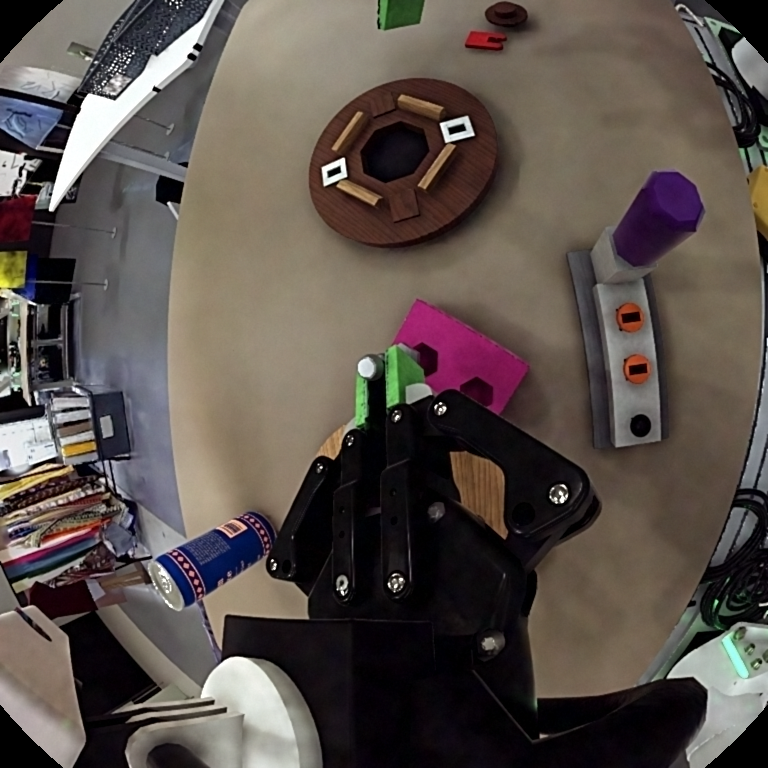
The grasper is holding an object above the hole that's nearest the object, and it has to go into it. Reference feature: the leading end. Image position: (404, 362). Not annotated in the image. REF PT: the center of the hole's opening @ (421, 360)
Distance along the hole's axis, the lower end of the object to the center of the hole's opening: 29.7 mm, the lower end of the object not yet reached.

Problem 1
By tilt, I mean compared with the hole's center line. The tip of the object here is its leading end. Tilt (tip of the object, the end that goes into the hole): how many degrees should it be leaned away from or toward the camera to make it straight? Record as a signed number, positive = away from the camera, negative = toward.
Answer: 4°
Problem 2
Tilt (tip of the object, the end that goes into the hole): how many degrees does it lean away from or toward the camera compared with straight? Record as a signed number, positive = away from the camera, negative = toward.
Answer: -4°
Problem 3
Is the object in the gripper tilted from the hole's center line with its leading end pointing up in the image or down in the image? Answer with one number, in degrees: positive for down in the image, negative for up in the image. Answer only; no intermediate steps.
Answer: 0
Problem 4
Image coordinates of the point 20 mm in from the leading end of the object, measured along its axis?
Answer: (387, 365)
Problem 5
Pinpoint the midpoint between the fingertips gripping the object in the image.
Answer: (391, 365)
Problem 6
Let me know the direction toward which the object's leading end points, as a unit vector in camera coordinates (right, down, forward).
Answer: [0.46, -0.11, 0.88]
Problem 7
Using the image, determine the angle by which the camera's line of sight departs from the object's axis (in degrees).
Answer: 25
